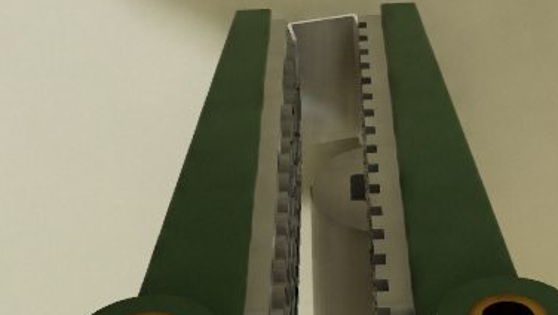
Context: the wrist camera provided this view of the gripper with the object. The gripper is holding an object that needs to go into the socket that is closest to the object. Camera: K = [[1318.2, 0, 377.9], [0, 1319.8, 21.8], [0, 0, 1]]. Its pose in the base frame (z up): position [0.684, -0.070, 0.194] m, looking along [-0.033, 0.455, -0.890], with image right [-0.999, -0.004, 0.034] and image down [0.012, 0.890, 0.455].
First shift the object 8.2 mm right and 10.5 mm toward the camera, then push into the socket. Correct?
Not yet. That move goes the wrong way. Swing the object's tail end 3° away from the camera, pivoting on its leading end. Twist it 12° clockwise, as seen from its tail end. Move the object 8.2 mm right and 10.5 mm away from the camera. Then guide it straight in.

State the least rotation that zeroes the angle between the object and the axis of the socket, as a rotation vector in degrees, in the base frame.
[3, 0, -2]

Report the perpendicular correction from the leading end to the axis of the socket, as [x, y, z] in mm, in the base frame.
[-8.5, 0.0, -10.3]

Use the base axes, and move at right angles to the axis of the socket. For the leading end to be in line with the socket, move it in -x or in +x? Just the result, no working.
-x

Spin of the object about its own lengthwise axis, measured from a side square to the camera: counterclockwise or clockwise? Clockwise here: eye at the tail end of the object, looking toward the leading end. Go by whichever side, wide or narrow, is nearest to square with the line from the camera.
Counterclockwise

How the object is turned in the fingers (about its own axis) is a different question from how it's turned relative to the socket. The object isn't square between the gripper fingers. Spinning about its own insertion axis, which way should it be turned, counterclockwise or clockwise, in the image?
clockwise

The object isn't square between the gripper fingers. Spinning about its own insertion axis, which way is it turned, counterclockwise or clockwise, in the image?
counterclockwise
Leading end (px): [331, 149]
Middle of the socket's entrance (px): [389, 186]
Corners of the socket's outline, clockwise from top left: [350, 174], [426, 173], [429, 199], [350, 200]
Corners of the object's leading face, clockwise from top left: [295, 145], [360, 134], [368, 153], [301, 164]
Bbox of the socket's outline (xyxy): [350, 173, 429, 200]
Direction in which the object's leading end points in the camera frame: [0.03, 0.87, 0.50]
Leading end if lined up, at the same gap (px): [389, 109]
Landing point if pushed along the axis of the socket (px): [332, 228]
